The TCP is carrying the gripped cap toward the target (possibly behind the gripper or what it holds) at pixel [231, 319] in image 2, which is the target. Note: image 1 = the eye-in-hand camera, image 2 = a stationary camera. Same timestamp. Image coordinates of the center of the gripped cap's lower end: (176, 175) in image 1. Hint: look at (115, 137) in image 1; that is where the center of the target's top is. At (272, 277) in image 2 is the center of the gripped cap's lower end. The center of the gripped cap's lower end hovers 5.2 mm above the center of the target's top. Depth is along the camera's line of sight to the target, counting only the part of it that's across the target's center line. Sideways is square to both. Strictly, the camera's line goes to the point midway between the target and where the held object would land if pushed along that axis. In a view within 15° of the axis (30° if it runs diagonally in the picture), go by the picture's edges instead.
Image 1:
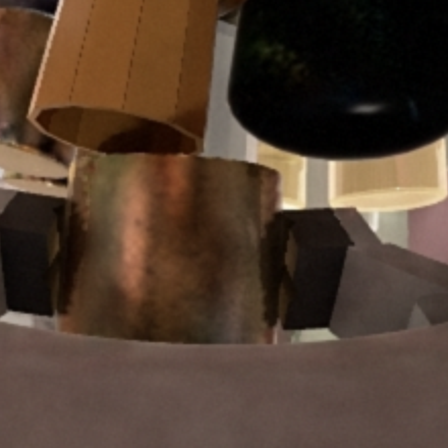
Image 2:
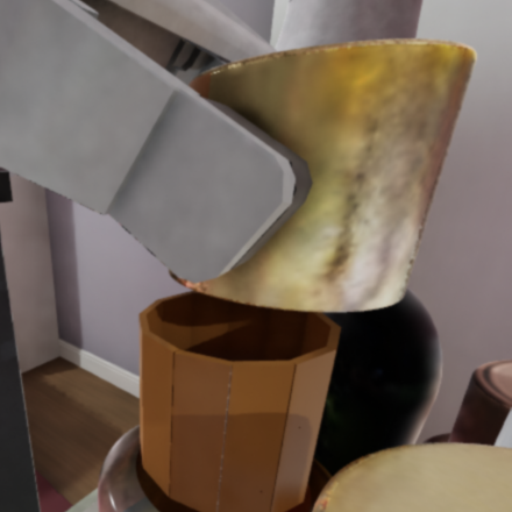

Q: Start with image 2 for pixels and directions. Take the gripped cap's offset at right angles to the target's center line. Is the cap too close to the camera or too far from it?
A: Too far
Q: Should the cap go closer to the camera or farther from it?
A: Closer
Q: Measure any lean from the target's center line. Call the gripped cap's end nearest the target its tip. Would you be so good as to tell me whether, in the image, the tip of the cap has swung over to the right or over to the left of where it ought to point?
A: It has swung 3° over to the left.
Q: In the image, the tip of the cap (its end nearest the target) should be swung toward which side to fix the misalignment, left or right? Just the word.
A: right
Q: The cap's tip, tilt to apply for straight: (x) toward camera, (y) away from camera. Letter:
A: y
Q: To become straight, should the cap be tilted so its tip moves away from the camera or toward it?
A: It should be tilted so its tip moves away from the camera.
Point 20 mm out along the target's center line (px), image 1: (99, 241)
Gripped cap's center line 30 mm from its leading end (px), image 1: (167, 331)
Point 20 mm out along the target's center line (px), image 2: (241, 208)
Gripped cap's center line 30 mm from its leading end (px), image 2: (305, 105)
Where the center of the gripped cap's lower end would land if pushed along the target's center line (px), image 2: (269, 301)
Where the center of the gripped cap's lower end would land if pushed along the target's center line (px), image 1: (179, 150)
